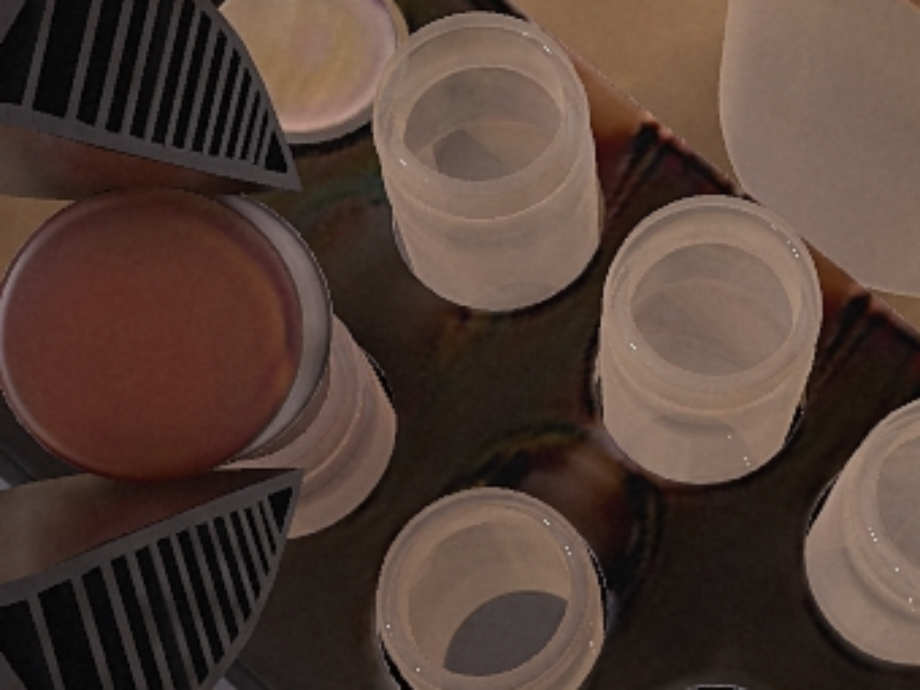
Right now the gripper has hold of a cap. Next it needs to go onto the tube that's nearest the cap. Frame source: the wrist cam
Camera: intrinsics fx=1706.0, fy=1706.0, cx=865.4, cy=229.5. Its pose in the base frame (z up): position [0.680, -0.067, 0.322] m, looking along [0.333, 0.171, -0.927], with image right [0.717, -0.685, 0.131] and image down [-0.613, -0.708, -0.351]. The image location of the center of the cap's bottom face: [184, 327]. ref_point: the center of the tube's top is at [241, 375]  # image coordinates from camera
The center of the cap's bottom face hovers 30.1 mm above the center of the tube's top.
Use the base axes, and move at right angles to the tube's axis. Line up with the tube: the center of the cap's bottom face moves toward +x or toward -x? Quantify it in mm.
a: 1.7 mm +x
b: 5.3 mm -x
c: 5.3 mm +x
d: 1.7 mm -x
a
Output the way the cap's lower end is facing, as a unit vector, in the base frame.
[0.22, 0.26, -0.94]
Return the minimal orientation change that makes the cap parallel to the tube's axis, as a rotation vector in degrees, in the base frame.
[-15, 13, 0]
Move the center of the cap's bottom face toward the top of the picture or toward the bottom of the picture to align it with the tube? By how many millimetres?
3.1 mm up
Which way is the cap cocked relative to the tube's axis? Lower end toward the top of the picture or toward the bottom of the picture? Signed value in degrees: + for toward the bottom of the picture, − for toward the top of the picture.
-20
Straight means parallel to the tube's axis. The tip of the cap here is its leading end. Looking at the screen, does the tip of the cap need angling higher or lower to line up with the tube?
Lower
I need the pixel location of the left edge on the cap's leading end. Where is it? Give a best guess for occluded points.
[32, 321]
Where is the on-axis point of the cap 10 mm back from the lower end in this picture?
[159, 331]
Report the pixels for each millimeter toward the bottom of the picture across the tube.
7.8
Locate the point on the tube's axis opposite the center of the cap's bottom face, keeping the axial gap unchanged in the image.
[182, 299]
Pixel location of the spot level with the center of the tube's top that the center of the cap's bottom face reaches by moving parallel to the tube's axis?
[243, 399]
